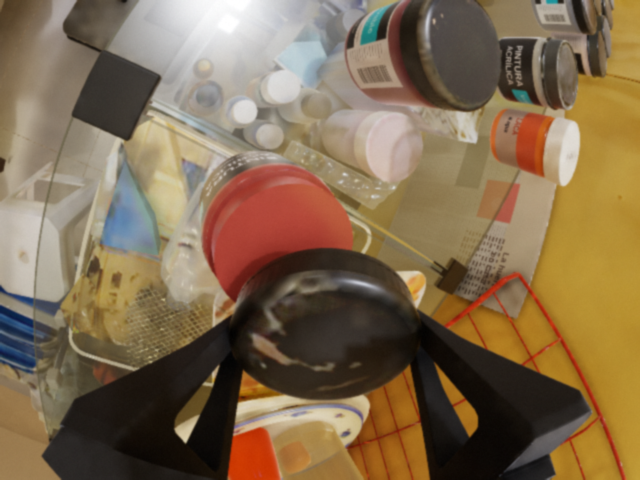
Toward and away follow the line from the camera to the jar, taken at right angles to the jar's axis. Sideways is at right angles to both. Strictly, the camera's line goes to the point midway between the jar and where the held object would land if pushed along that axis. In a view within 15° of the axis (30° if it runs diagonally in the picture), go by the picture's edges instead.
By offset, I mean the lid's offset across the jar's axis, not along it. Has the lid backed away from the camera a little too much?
Yes
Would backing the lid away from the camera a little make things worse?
Yes
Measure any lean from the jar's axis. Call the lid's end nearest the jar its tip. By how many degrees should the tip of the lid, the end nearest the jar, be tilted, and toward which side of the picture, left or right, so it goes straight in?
22° to the left
